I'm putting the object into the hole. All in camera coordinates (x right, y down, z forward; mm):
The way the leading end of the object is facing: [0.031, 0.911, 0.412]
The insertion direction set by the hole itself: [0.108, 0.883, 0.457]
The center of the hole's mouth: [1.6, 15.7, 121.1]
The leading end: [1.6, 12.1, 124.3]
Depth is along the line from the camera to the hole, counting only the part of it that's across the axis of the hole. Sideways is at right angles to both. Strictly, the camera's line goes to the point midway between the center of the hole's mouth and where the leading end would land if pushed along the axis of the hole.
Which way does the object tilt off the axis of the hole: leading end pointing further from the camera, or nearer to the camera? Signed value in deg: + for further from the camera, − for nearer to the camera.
-3
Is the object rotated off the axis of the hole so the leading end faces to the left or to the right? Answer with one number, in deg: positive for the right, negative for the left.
-5
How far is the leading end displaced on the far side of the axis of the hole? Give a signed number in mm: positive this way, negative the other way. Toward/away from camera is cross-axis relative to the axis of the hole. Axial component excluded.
4.4
